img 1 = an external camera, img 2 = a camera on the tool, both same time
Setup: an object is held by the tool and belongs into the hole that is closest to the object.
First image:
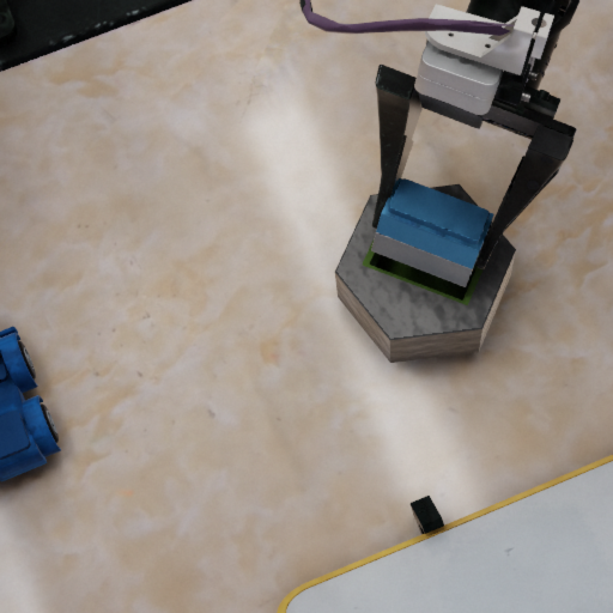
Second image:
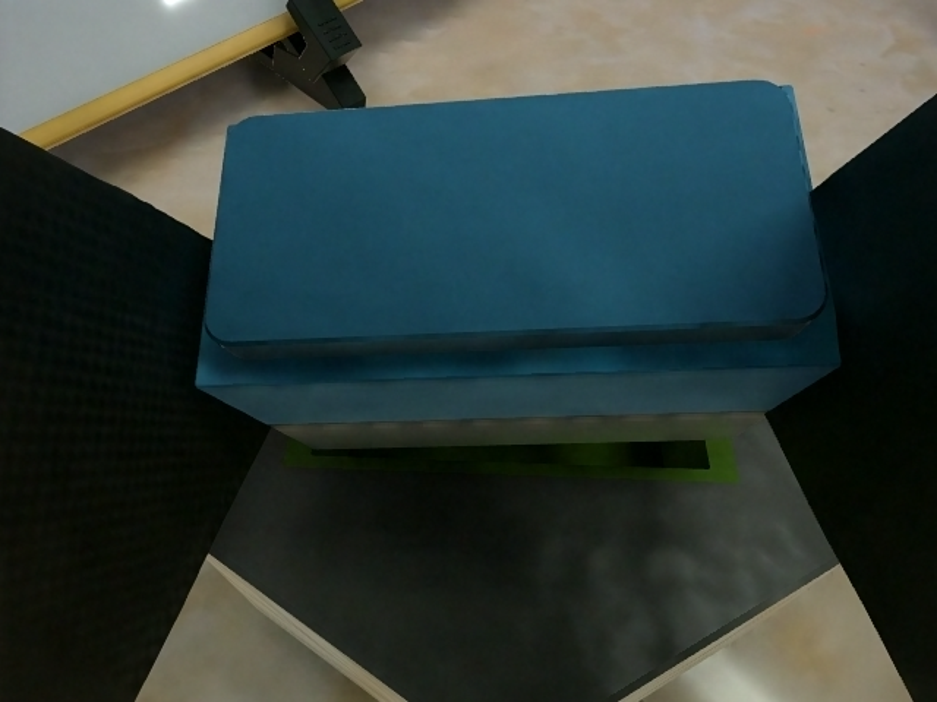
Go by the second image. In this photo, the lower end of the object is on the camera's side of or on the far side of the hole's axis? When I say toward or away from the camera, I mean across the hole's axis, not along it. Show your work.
The second image: bottom at (514, 346), hole at (509, 378)
The first image: bottom at (425, 251), hole at (425, 260)
Let g be the gap along the axis, d the offset away from the second image's camera, and s the offset to the right in the second image
s ≈ 0.5 mm
In the second image it looks 5.2 mm out along the axis: 0.55 g + 0.83 d = 5.2
In the first image it looks 5.8 mm out along the axis: 0.37 g - 0.86 d + 0.35 s = 5.8
Solving: g = 11.7 mm, d = -1.5 mm
Final answer: camera's side
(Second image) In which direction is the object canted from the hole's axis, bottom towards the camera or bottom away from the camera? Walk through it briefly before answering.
Bottom at (514, 346)
30 mm back along its center line: (505, 265)
If it were straight, that would be at (523, 201)
The difference has a component of 54.8 px towards the camera
At about 5.87 px/mm, that's 54.8 / 5.87 = 9.3 mm
Its upper end leans asin(9.3 / 30) = 18° that way, so its bottom points away from the camera
Final answer: away
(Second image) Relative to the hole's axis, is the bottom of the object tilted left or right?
right
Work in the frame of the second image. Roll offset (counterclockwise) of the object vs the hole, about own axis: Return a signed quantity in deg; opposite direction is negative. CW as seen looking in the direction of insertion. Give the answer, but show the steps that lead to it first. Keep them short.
Across its bottom, its midline runs from (320, 353) to (719, 338)
Matched to the hole, that would run from (320, 346) to (719, 345)
So it's rolled about 2° counterclockwise
Final answer: 2
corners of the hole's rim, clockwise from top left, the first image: (388, 221), (481, 256), (462, 300), (369, 264)
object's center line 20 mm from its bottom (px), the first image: (432, 231)
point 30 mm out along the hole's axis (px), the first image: (426, 242)
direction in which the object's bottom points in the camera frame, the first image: [-0.13, 0.57, 0.81]
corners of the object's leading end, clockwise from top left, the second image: (325, 265), (706, 246), (732, 439), (313, 450)
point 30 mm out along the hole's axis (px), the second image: (516, 258)
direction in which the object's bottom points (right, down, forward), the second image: [0.10, 0.31, 0.95]
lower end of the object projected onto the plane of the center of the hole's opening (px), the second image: (511, 385)
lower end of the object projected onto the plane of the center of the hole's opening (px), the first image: (425, 258)
